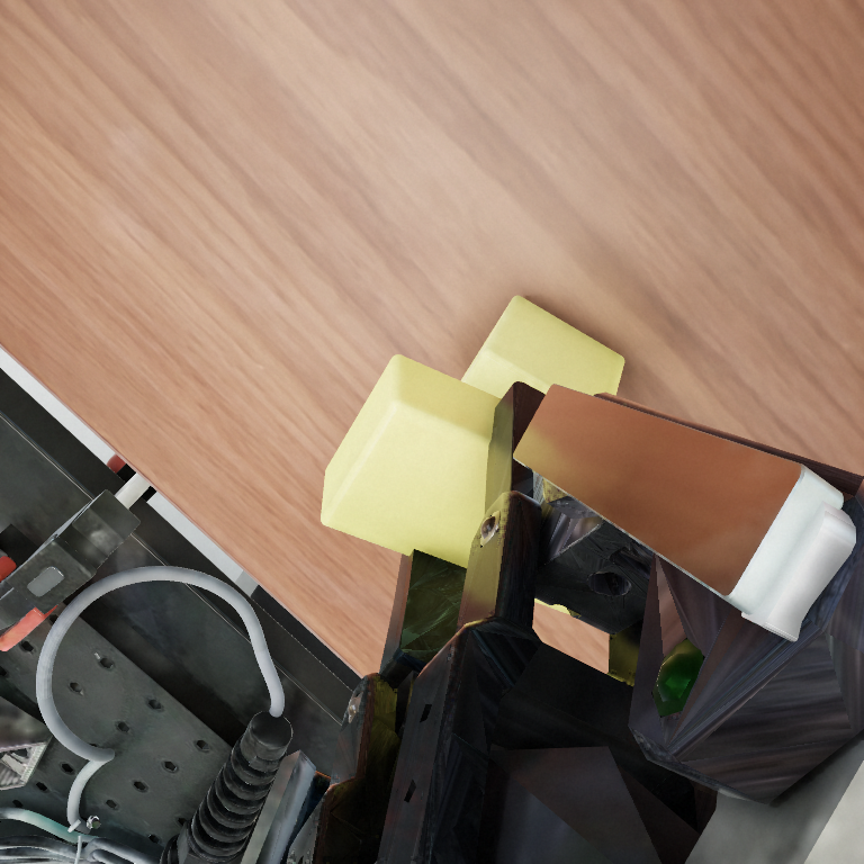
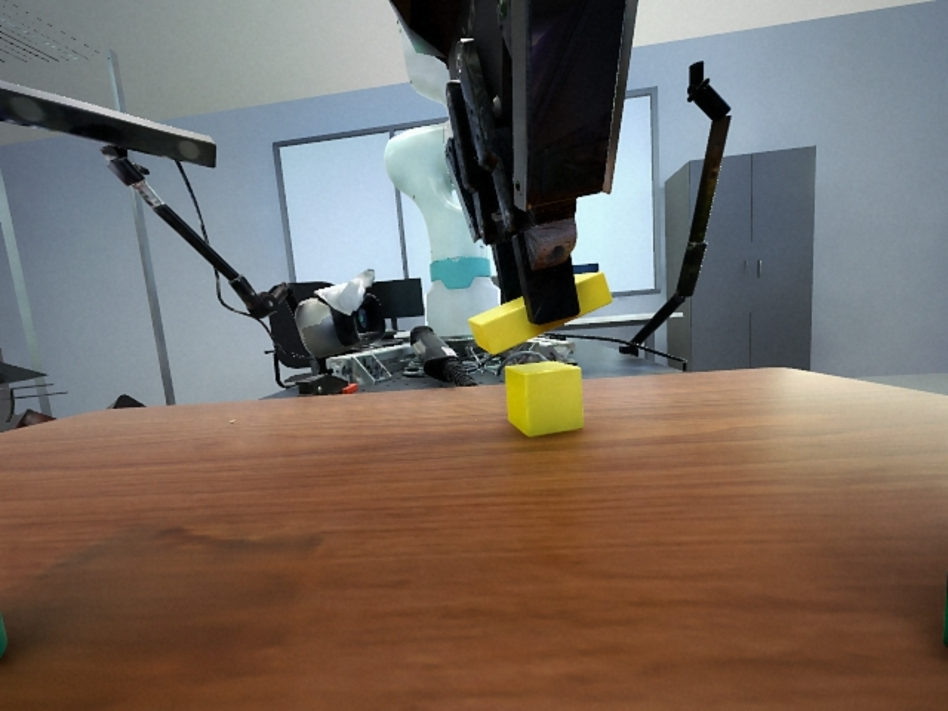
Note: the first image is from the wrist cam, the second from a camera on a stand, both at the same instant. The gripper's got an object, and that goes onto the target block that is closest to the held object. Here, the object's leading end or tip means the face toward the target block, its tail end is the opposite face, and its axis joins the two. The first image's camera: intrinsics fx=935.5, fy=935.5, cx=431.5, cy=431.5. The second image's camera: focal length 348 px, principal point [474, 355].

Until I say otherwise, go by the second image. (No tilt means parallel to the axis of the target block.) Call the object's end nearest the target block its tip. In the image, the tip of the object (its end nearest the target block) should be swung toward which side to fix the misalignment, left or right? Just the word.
left
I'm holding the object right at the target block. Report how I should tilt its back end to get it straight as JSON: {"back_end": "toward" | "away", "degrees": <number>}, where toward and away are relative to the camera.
{"back_end": "away", "degrees": 12}
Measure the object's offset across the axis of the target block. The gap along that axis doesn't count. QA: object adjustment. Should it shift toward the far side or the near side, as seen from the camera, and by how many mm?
Far side, 4.8 mm
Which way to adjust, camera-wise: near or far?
Far.
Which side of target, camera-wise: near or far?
Near.
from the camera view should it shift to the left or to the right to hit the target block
to the left
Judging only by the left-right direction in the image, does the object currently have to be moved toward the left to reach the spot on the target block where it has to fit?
Yes
